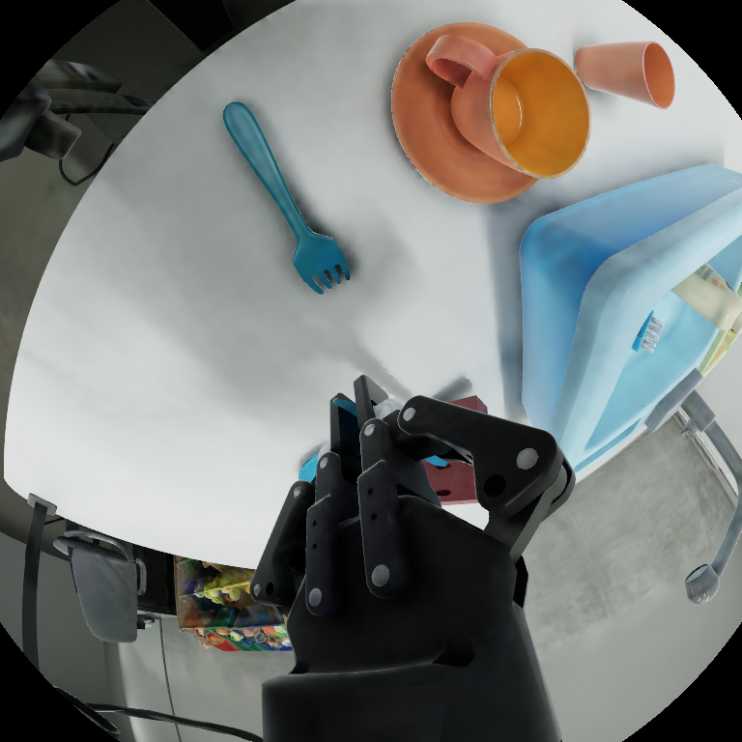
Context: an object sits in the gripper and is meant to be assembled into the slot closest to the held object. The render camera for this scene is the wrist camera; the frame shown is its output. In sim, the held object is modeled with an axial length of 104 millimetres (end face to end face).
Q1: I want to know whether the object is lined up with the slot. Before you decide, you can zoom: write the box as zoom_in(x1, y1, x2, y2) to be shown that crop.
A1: zoom_in(410, 410, 510, 510)
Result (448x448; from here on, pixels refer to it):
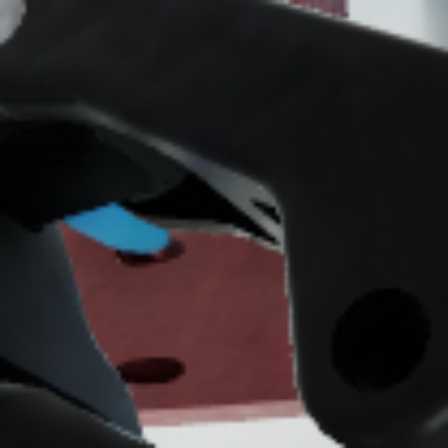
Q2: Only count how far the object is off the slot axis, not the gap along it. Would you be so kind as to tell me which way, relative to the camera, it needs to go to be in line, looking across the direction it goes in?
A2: Away from the camera
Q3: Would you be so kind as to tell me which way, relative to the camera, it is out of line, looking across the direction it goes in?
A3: Toward the camera
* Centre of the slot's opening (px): (149, 251)
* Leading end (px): (153, 246)
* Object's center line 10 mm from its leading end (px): (124, 227)
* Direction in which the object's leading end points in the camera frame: [0.63, 0.51, 0.59]
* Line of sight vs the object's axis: 32.6 degrees
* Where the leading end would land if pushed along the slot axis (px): (180, 257)
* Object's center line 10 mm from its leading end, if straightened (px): (124, 234)
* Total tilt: 5.8 degrees
